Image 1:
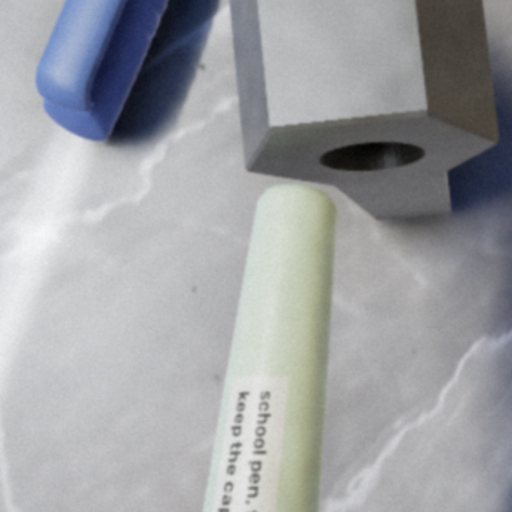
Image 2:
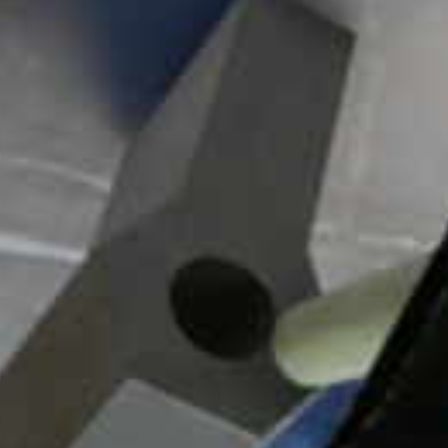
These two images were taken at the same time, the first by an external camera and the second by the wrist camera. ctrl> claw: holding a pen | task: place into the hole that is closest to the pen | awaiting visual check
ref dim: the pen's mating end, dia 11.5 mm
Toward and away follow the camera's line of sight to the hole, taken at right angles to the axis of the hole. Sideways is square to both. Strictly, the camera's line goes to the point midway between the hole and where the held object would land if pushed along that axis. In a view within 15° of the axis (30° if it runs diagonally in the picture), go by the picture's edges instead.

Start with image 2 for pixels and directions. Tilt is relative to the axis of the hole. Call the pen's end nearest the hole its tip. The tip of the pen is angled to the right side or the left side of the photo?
It is angled to the left side.
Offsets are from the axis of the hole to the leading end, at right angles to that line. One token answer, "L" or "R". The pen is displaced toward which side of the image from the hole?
R
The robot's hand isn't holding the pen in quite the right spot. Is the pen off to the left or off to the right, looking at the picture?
It's off to the right.
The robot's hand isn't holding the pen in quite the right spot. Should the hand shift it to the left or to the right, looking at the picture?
It should shift it to the left.
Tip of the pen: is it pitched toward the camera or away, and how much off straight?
Away, 15°
